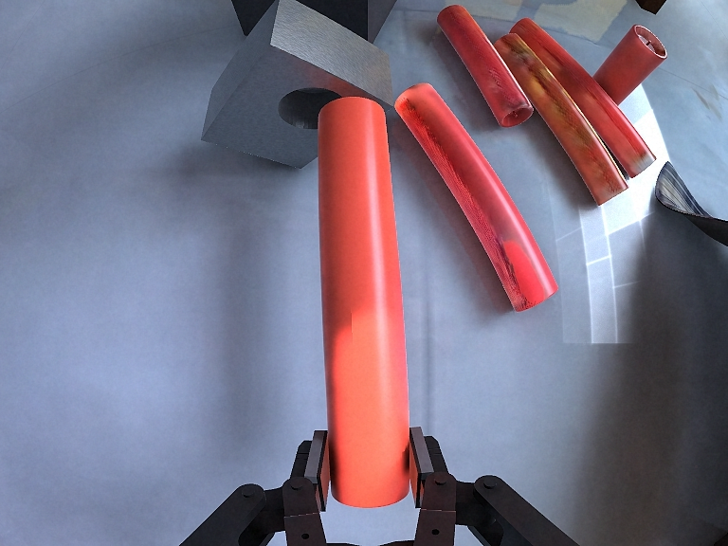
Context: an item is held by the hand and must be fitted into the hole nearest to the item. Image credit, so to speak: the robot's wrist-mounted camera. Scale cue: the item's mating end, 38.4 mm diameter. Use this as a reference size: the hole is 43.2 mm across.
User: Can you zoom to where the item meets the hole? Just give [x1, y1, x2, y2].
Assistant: [120, 0, 540, 420]
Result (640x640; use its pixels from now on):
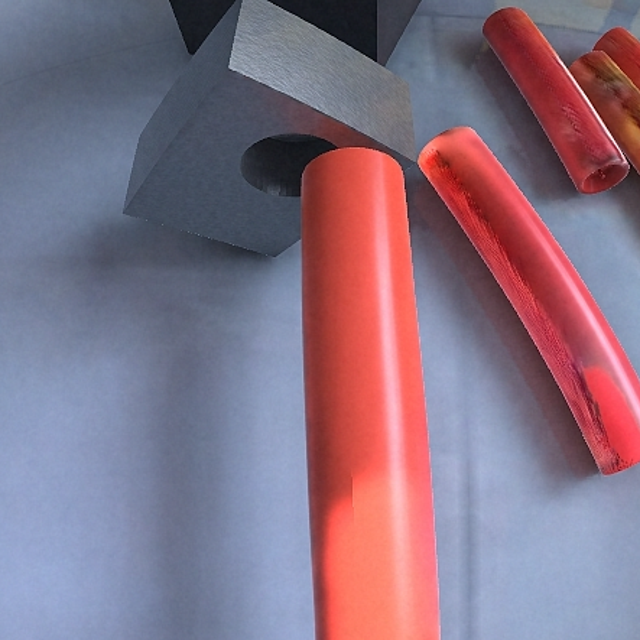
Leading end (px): [352, 177]
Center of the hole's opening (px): [293, 167]
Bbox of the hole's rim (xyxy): [239, 133, 346, 197]
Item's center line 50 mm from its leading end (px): [356, 295]
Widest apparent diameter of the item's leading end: 101 px
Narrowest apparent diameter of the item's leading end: 59 px
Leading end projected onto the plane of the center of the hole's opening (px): [351, 153]
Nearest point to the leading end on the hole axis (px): [292, 191]
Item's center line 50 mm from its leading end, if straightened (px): [355, 295]

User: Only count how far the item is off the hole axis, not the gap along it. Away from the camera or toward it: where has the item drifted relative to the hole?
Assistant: Toward it

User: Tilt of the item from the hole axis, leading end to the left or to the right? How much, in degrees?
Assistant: Left, 1°
